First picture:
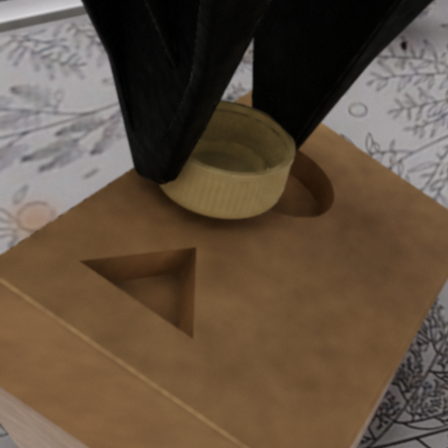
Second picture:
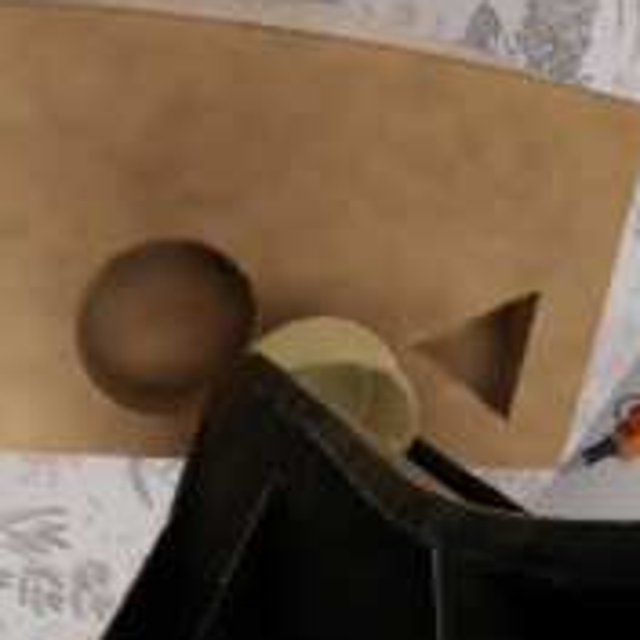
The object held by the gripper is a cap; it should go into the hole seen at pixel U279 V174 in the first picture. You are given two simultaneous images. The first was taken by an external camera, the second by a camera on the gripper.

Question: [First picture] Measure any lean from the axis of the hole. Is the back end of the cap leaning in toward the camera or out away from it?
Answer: toward

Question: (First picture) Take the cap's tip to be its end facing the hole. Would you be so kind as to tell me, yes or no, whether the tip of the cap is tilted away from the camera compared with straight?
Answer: Yes

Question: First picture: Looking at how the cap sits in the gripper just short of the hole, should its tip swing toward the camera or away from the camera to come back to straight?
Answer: Its tip should swing 3° toward the camera.

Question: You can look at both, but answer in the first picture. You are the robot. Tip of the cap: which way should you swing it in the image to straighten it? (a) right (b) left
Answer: b

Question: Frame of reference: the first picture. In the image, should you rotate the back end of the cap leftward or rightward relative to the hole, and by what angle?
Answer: Rightward, 12°

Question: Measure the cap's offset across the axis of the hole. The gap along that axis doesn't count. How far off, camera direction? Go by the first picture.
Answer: 23 mm too close to the camera.

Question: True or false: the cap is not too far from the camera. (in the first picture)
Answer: True

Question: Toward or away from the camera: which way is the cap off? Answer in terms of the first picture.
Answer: Toward the camera

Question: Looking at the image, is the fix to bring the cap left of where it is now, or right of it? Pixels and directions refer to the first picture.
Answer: The fix is to bring it right.
